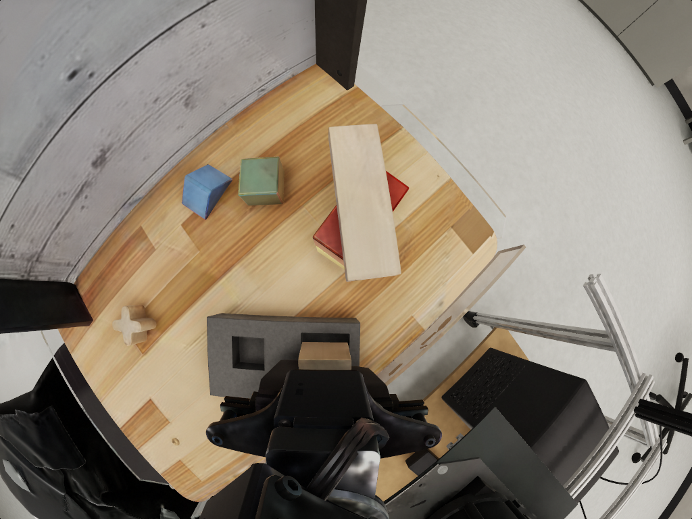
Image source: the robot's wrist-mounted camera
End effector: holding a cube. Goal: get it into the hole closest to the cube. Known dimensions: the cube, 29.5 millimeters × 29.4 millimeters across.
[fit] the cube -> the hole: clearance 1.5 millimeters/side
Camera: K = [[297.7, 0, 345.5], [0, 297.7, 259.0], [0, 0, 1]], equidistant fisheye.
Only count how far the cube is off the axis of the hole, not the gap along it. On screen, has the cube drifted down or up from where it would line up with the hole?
Down
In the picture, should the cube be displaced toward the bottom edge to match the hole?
No
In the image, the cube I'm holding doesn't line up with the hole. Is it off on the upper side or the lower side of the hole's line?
lower
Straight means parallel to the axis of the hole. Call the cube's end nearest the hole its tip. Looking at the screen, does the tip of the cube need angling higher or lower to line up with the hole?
Lower
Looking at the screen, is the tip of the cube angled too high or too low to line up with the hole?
Too high
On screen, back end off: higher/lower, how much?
Lower, 8°
